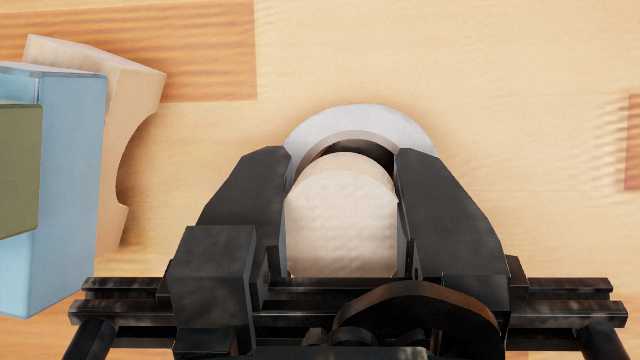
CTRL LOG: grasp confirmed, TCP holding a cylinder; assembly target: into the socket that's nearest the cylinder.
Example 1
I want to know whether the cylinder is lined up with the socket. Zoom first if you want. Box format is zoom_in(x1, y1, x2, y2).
zoom_in(260, 60, 500, 300)
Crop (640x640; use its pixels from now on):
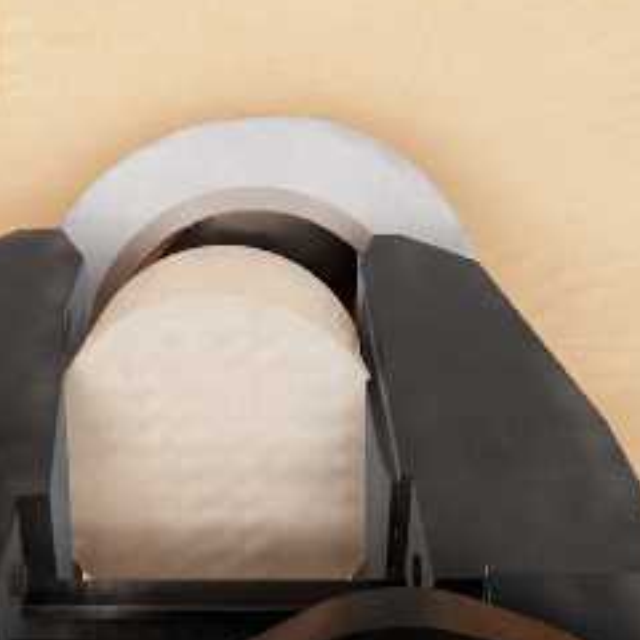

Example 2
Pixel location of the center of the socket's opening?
(254, 360)

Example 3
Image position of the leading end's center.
(225, 385)

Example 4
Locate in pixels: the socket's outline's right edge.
(407, 364)

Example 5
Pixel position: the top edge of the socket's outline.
(255, 209)

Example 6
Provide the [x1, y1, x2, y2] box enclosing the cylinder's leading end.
[84, 244, 367, 522]

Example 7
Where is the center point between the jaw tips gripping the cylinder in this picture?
(220, 341)

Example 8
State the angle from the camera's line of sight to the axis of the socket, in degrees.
11.3

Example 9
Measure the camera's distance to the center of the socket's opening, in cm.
15.1 cm

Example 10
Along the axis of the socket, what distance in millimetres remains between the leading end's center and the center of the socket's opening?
Can't tell exactly from nearly end-on: probably 0 to 5 mm. A side view would help.

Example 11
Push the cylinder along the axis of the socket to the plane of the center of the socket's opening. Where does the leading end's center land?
(227, 382)

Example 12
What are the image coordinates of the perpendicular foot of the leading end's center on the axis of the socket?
(252, 363)

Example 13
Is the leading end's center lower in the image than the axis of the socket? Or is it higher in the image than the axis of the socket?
lower

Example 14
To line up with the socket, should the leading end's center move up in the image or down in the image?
up

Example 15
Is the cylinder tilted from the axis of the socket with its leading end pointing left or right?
left
